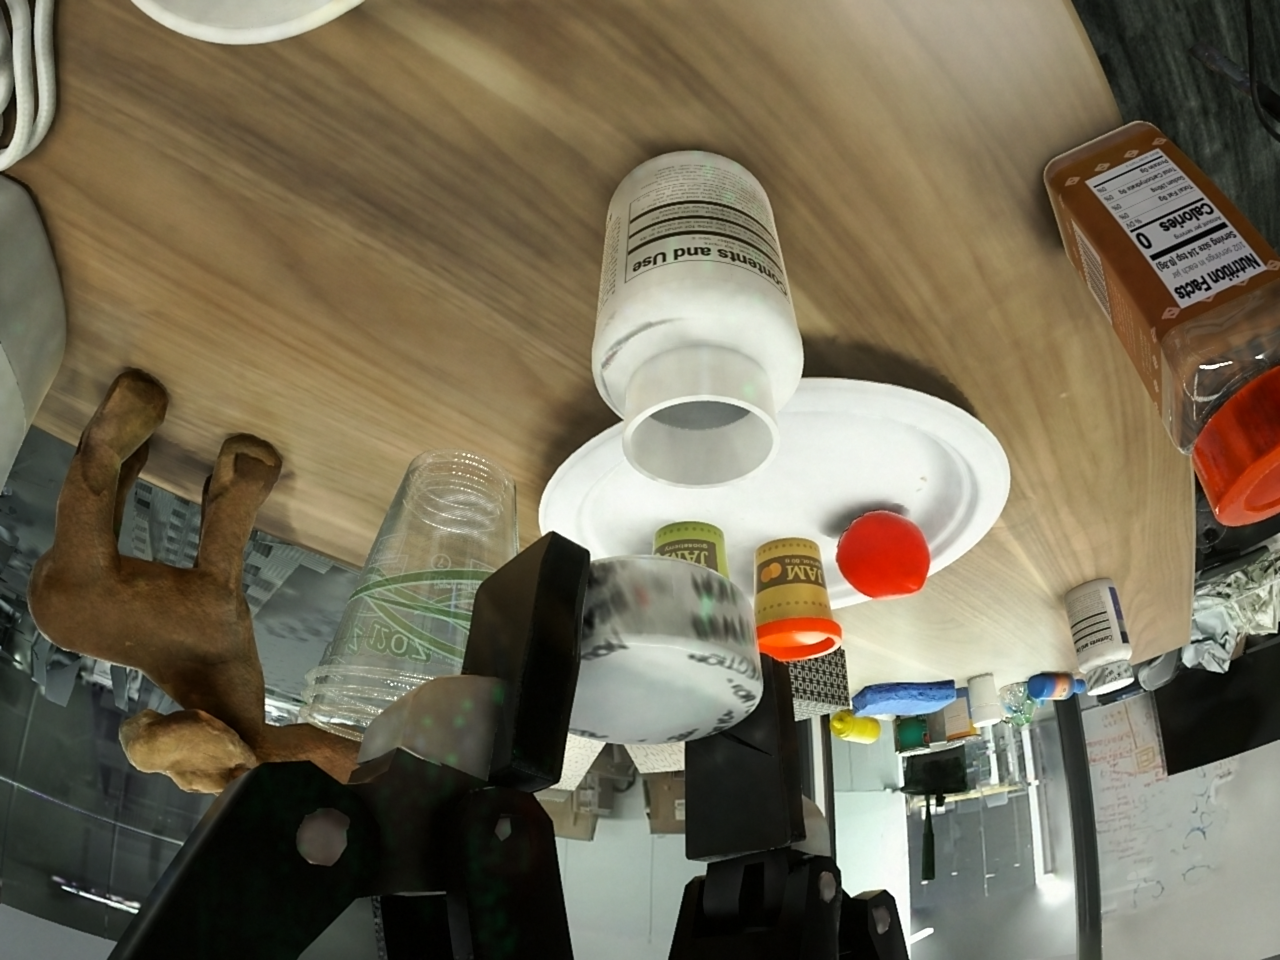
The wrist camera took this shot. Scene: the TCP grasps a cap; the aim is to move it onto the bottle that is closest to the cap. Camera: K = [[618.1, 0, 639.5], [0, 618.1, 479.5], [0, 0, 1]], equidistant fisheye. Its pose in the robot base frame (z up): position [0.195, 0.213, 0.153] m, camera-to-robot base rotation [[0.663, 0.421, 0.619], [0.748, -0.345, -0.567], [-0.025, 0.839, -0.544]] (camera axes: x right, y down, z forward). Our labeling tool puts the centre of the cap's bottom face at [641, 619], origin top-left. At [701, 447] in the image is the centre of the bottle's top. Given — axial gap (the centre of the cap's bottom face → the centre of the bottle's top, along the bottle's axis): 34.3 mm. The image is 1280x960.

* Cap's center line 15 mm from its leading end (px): [640, 696]
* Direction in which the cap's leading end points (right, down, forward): [0.01, -0.70, 0.72]
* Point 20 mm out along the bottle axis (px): [704, 537]
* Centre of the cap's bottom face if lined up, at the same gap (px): [706, 612]
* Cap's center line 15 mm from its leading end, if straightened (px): [639, 703]
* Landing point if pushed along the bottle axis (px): [645, 457]
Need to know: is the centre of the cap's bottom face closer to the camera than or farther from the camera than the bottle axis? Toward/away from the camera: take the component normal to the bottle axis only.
Farther
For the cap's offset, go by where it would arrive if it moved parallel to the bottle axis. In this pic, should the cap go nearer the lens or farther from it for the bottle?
Nearer
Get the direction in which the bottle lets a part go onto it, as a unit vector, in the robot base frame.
[0.00, 0.00, -1.00]
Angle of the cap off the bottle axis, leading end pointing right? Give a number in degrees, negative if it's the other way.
-1
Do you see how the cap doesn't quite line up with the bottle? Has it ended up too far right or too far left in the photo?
It's ended up too far left.
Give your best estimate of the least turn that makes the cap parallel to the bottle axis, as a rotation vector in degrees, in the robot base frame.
[9, 9, 0]
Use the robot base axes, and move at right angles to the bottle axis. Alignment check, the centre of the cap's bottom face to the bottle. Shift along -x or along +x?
+x
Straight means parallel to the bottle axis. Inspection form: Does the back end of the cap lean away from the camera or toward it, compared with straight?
The back end leans 13° toward the camera.
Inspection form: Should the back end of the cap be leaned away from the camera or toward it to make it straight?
The back end should be leaned 13° away from the camera.
